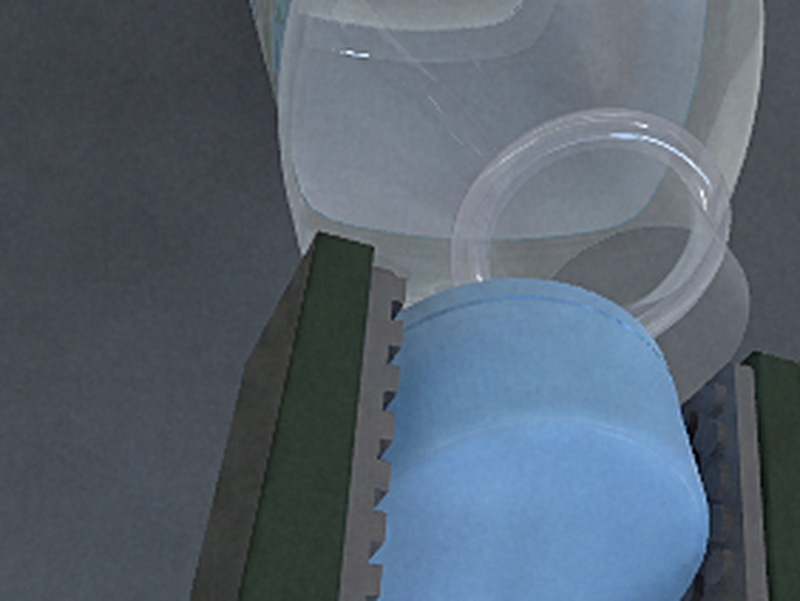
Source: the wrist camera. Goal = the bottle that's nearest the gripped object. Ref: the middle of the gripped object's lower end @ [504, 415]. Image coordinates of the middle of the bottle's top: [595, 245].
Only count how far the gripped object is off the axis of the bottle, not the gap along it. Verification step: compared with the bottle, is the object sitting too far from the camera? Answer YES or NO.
NO
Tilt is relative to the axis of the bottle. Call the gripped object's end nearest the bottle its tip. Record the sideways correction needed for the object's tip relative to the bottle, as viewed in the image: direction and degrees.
Left, 7°
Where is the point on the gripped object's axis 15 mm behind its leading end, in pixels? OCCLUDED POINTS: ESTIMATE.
[524, 529]
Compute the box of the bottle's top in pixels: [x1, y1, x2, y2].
[453, 115, 732, 362]
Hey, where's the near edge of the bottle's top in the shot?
[545, 127]
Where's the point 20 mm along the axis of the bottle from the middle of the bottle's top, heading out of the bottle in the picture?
[648, 343]
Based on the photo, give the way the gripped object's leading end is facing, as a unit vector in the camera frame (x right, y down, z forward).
[-0.17, -0.61, 0.77]
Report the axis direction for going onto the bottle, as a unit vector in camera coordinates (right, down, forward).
[-0.29, -0.57, 0.76]
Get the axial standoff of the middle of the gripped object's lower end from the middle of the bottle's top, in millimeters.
33.7 mm
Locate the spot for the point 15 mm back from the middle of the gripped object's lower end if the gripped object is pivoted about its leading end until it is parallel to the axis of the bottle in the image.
[545, 522]
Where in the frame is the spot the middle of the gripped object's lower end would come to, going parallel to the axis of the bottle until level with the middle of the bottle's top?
[433, 230]
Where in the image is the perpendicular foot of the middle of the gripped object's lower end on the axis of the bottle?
[691, 422]
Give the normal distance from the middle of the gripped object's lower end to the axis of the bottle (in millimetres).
19.3 mm
